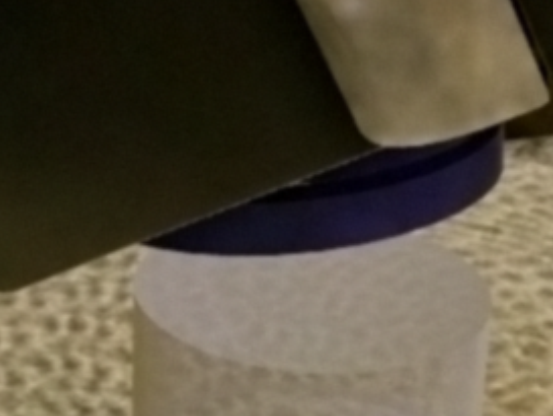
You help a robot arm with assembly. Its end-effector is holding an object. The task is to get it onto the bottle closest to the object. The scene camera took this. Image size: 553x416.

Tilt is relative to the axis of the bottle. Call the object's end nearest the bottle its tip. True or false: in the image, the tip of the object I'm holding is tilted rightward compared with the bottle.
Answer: True
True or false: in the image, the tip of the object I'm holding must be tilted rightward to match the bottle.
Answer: False
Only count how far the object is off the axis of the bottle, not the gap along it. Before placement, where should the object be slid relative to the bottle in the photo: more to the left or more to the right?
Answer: It should be slid more to the right.
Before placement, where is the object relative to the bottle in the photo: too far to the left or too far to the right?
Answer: It's too far to the left.
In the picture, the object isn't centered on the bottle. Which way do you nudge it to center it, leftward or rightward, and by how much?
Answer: Rightward, 2.5 mm
